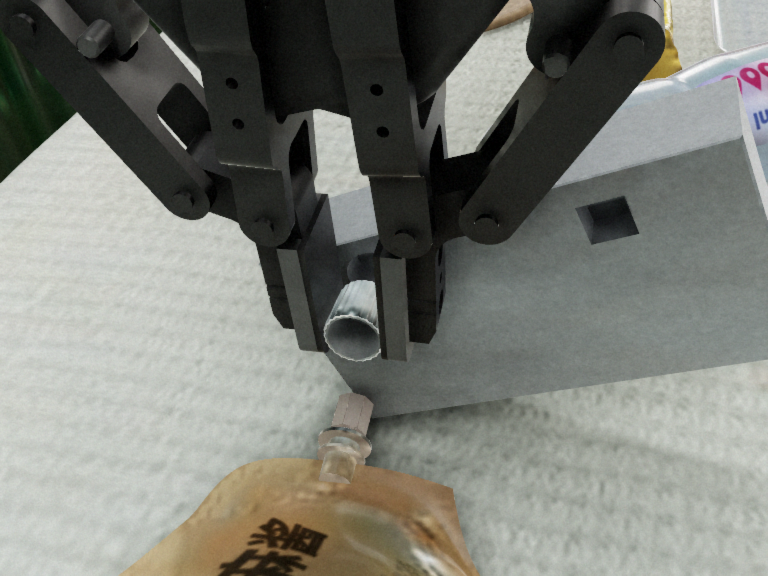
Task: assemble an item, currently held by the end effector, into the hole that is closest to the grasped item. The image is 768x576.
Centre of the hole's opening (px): (376,276)
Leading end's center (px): (367,300)
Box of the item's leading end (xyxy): [340, 277, 395, 322]
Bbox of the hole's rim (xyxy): [347, 253, 406, 298]
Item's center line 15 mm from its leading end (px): (353,336)
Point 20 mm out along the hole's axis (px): (358,327)
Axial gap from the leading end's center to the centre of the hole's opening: 9.8 mm
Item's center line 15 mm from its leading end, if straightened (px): (353,340)
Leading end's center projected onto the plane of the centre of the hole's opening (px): (376,276)
